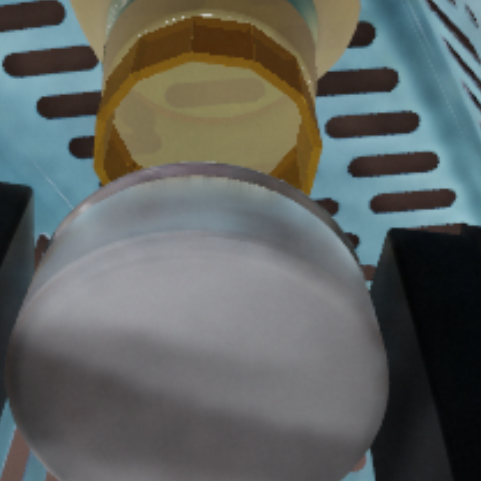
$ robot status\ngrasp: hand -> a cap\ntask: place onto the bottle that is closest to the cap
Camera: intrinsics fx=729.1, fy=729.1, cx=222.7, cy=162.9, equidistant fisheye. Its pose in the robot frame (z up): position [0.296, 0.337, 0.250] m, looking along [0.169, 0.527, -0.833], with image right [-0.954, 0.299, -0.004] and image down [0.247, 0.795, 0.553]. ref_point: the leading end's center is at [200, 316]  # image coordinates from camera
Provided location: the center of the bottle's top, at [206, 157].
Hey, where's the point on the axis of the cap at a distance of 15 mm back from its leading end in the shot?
[195, 399]
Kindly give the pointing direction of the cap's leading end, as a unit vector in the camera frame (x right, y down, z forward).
[0.00, -0.37, 0.93]
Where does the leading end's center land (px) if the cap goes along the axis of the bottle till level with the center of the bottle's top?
[205, 181]
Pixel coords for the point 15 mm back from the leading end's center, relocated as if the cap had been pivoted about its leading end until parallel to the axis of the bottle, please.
[196, 420]
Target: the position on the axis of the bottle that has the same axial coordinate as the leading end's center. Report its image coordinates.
[200, 290]
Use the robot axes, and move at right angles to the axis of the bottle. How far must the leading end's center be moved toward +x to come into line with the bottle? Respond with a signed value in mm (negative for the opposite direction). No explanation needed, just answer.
-1.4
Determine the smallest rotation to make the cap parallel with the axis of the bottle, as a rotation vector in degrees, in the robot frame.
[-11, 4, 0]
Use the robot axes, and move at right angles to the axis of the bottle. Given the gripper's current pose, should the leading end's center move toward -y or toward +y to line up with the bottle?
-y
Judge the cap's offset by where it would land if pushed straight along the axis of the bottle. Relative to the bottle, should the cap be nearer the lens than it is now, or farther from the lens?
Nearer
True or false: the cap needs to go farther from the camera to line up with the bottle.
False
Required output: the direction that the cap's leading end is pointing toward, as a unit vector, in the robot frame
[0.07, 0.20, -0.98]
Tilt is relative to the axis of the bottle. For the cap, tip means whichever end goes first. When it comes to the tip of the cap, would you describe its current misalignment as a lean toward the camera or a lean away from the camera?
Away
